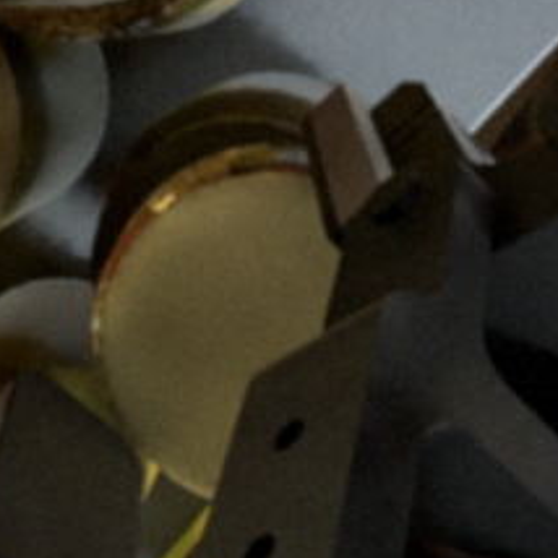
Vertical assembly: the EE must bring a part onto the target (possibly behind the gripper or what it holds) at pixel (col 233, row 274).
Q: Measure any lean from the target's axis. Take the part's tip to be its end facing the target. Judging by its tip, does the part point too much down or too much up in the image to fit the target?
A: up
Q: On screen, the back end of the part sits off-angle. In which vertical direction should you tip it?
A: Up
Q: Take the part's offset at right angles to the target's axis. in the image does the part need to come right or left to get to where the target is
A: left
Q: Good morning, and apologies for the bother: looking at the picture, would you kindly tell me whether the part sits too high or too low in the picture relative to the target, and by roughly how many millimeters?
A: Too low, by 5 mm
